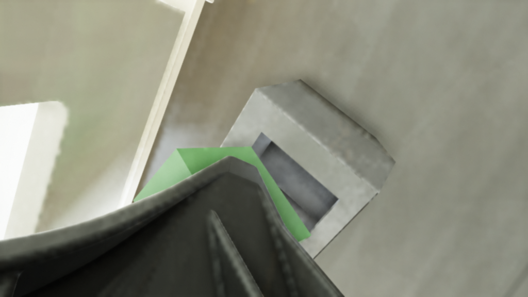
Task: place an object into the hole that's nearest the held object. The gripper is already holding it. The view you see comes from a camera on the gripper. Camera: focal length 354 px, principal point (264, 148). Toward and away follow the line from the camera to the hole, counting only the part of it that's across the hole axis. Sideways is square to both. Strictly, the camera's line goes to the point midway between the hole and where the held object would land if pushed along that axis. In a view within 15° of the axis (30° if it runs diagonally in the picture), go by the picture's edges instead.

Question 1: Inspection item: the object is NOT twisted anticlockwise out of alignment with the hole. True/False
True
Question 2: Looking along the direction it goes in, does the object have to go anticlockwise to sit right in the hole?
Yes
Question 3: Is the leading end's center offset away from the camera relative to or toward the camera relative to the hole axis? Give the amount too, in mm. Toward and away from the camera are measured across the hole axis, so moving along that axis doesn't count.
3.5 mm away
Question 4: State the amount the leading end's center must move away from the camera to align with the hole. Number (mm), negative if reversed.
-3.5
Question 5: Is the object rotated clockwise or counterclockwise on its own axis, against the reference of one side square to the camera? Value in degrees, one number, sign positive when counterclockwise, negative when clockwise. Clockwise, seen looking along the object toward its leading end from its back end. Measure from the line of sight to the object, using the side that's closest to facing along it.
21
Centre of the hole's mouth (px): (281, 188)
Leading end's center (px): (256, 209)
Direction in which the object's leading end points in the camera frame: [0.55, -0.02, 0.83]
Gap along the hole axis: 16.1 mm
